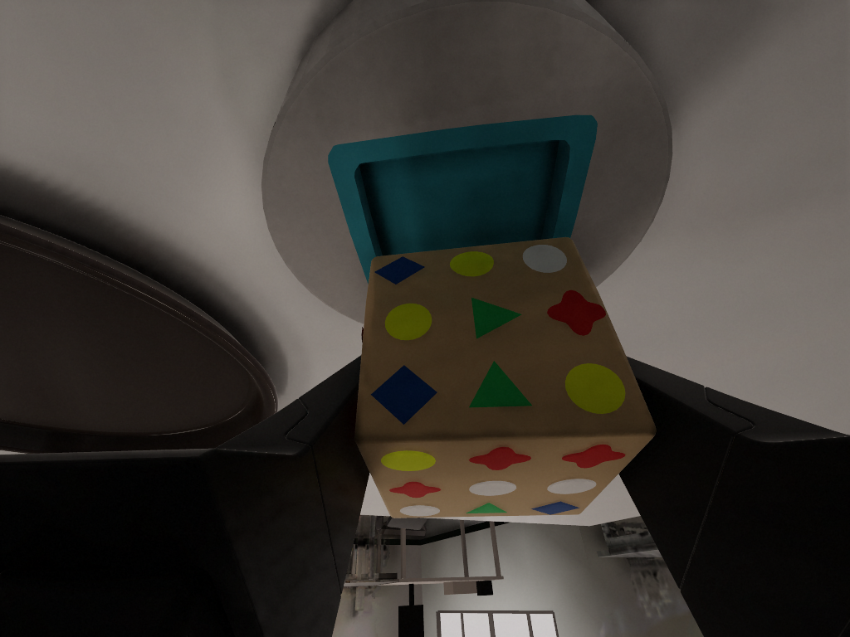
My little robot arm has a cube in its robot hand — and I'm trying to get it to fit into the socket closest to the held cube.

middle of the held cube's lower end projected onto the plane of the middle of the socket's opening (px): [466, 274]

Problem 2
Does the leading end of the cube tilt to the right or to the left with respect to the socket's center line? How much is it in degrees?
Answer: right, 1°

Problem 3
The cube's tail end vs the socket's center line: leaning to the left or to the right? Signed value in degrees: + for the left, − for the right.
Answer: 1
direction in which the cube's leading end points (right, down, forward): [-0.01, -0.75, 0.66]
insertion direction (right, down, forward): [-0.04, -0.80, 0.59]
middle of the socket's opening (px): [462, 236]

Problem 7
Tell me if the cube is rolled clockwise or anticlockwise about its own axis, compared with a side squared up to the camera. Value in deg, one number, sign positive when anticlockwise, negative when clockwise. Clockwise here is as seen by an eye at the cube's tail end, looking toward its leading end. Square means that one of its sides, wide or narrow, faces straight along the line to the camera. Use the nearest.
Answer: -3
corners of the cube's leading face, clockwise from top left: [371, 254], [571, 233], [547, 353], [403, 363]
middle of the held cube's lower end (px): [471, 310]
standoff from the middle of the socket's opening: 16.7 mm

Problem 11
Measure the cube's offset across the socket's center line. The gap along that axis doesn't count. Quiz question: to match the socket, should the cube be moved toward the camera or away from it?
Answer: Toward it

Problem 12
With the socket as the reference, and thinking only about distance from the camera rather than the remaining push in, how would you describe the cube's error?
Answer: Further from the camera than the target

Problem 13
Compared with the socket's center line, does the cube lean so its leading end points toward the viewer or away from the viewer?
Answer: away

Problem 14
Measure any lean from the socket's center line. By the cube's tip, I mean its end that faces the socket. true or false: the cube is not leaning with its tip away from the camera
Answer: false
